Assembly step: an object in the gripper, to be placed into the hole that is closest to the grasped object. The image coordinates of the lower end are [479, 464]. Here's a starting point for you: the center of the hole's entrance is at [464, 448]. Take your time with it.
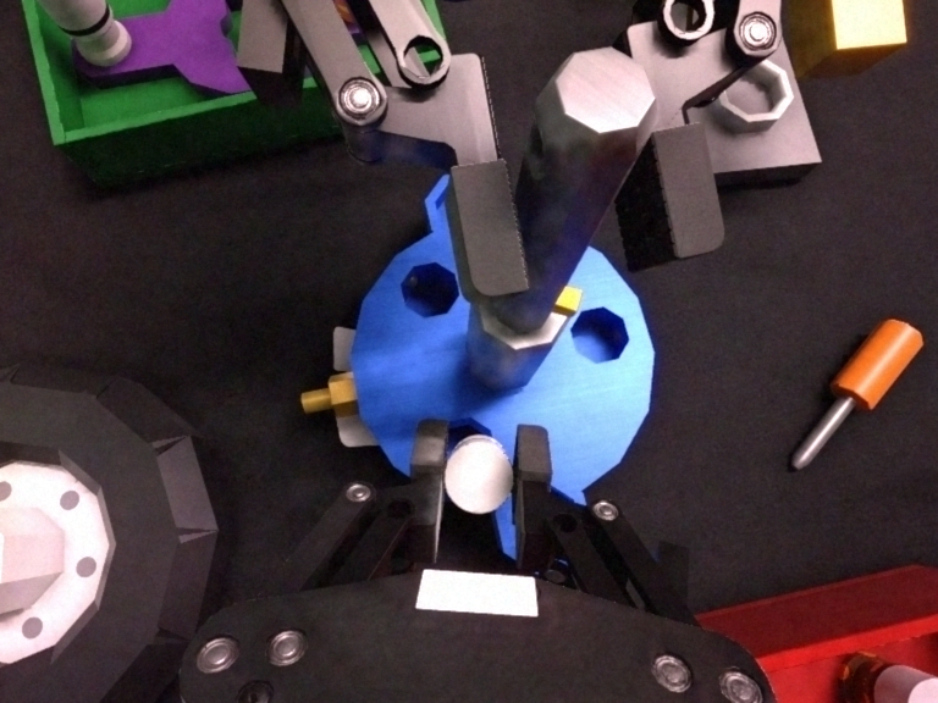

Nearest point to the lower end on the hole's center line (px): [465, 447]
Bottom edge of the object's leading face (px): [479, 493]
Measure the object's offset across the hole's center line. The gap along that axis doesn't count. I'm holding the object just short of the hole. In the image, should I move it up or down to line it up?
up
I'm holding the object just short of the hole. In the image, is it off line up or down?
down
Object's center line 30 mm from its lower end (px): [479, 477]
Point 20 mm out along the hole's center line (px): [466, 442]
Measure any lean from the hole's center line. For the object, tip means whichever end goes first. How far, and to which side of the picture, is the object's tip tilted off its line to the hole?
3° to the right
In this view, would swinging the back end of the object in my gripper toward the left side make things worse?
Yes
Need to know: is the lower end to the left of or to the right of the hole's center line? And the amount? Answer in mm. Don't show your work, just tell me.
Right, 4.3 mm
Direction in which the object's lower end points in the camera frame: [0.02, 0.08, 1.00]
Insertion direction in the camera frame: [-0.03, 0.25, 0.97]
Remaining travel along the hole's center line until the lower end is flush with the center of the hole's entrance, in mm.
Hard to tell when looking along the axis: probably 0 to 12 mm. A side view would help.
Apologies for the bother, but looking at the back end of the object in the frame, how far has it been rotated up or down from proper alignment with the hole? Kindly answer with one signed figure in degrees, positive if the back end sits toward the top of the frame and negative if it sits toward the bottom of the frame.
-10°
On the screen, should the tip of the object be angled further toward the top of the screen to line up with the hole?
No
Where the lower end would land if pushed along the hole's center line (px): [478, 464]
